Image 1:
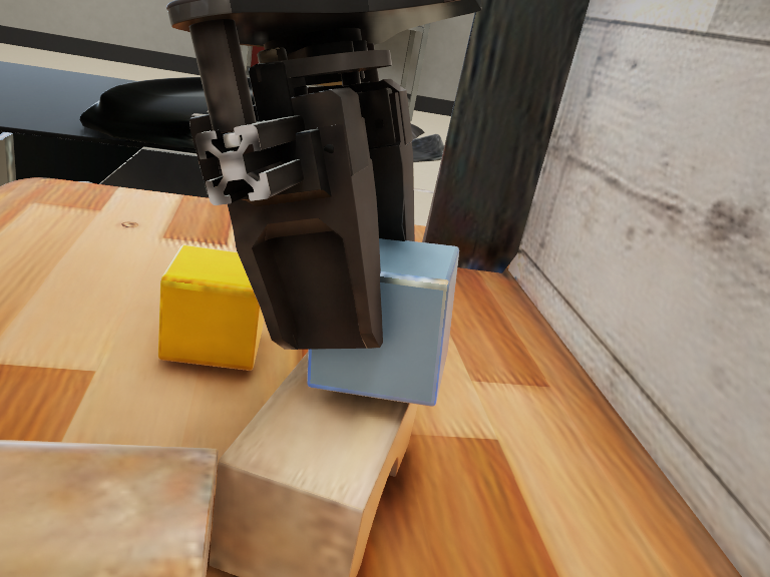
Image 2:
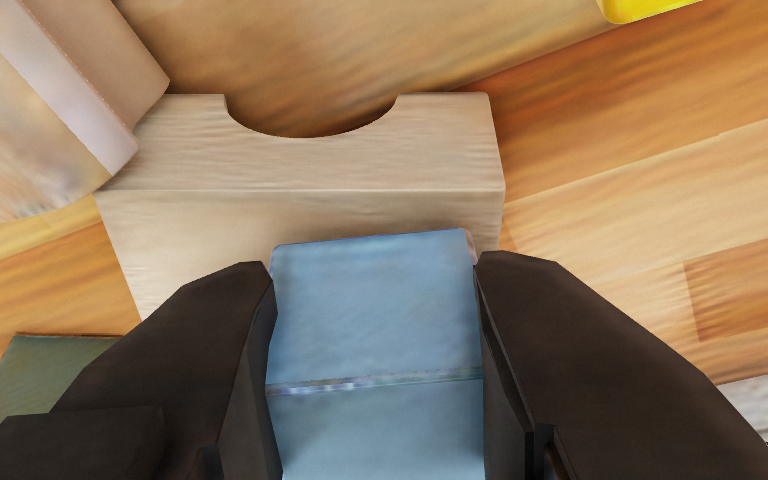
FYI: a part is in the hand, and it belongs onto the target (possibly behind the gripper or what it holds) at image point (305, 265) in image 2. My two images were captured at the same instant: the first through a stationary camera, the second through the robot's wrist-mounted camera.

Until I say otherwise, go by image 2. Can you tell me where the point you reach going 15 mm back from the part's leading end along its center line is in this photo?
[382, 377]
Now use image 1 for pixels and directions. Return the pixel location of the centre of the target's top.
[340, 401]
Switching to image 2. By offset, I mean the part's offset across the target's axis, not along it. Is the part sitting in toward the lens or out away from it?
out
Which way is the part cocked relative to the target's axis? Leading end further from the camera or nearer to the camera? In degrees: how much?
7 degrees further
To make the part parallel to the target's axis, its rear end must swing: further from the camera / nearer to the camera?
Further
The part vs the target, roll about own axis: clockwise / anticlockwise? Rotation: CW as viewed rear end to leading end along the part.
Anticlockwise
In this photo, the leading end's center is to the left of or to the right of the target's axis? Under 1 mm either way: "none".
Right
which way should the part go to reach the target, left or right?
left
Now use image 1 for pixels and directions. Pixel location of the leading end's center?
[381, 370]
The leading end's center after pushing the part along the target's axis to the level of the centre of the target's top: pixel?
[379, 383]
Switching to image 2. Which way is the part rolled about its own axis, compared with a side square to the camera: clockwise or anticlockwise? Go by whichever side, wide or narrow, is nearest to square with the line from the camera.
Anticlockwise
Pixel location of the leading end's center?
[379, 308]
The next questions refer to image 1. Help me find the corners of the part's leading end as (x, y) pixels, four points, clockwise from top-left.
[338, 338], [447, 353], [435, 410], [305, 389]
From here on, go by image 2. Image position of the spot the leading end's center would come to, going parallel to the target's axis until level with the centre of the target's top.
[380, 290]
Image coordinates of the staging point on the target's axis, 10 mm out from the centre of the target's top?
[298, 311]
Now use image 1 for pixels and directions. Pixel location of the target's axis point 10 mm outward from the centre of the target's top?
[347, 364]
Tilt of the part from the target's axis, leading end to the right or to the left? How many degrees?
6 degrees right
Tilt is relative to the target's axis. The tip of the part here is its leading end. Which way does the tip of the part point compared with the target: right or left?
Right
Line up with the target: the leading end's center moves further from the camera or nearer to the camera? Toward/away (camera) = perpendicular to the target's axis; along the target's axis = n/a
Nearer
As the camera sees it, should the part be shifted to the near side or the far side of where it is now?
the near side
